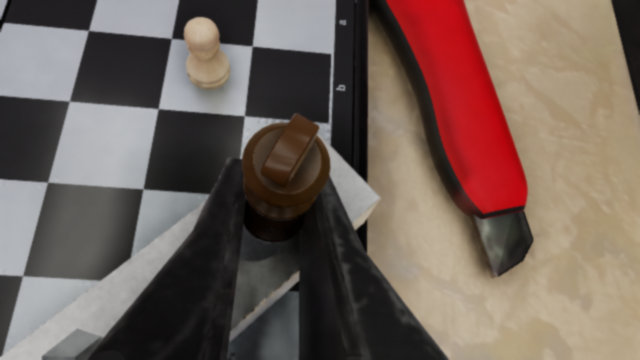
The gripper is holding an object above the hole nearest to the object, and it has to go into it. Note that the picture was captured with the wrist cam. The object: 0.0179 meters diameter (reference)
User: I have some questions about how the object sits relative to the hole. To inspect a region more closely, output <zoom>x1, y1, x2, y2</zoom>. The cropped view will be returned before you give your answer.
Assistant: <zoom>160, 90, 400, 330</zoom>
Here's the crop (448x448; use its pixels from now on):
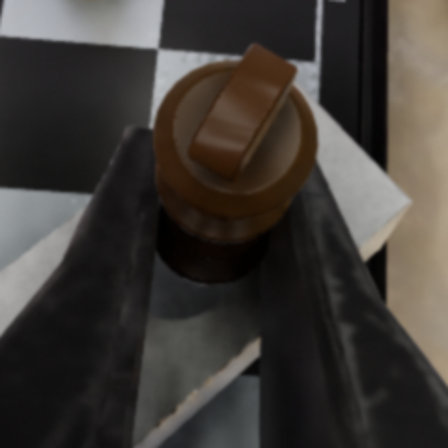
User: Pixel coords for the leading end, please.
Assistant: [211, 228]
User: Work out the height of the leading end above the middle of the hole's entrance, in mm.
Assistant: 3 mm
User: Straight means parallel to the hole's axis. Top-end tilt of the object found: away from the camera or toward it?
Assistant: The top end is tilted 5° toward the camera.
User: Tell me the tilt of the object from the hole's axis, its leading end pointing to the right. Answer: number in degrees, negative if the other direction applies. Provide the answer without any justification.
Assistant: -3
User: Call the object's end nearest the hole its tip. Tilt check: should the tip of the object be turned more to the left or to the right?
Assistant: right
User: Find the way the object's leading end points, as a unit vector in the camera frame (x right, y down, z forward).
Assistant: [-0.15, 0.28, 0.95]
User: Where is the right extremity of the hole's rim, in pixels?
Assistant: [241, 252]
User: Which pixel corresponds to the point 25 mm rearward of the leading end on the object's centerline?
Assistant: [223, 185]
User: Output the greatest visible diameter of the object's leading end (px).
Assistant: 118 px
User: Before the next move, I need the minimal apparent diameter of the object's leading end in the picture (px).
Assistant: 114 px
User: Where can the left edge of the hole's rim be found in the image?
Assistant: [109, 258]
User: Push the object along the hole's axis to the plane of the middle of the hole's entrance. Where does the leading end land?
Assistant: [210, 235]
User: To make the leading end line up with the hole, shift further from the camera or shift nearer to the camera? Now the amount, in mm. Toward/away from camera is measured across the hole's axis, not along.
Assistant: Nearer, 3 mm
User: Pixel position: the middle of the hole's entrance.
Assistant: [175, 255]
